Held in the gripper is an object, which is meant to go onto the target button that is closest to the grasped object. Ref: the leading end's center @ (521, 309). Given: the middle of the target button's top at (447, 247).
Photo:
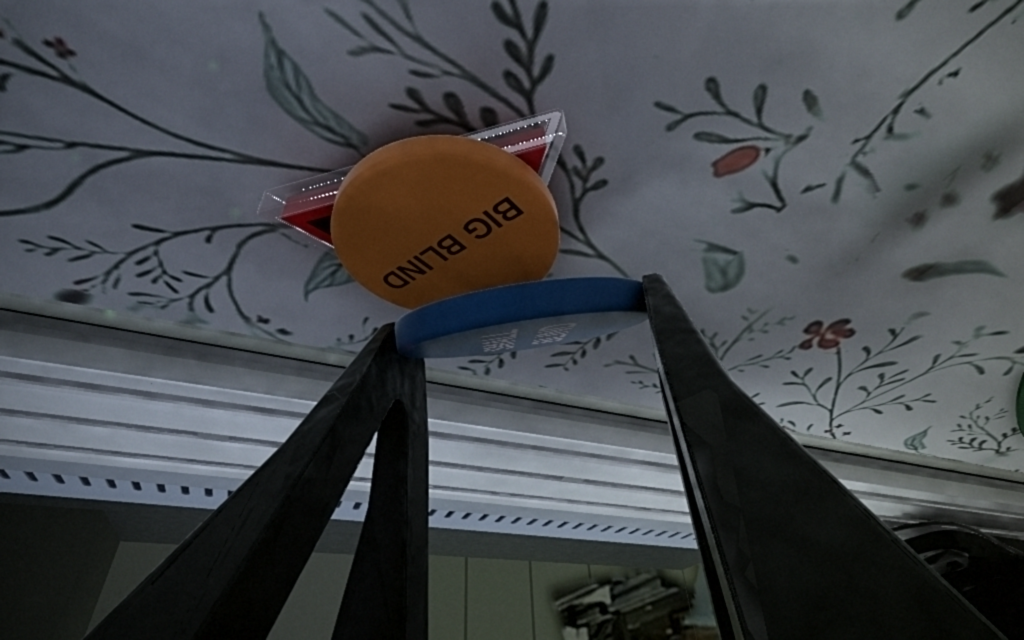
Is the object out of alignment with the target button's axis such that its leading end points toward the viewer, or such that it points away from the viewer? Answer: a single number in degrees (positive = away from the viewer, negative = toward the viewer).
-28
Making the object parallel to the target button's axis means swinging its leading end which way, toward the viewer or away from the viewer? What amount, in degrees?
28° away
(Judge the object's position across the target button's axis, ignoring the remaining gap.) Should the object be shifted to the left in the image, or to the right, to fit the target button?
It should be shifted to the left.
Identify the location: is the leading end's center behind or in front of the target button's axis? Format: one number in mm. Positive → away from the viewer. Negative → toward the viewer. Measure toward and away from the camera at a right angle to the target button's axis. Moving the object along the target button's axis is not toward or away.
-1.5
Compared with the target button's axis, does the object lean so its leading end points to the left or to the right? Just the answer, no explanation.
Left
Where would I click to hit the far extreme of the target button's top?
(452, 317)
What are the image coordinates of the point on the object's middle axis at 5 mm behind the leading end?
(525, 334)
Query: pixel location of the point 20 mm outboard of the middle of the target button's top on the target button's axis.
(444, 321)
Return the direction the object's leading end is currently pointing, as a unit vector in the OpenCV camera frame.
[-0.14, -0.98, 0.15]
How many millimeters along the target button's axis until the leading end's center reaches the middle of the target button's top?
18.3 mm
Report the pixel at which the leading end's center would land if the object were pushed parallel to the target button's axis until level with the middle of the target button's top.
(517, 242)
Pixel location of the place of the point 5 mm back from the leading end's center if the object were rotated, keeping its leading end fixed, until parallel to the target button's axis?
(522, 329)
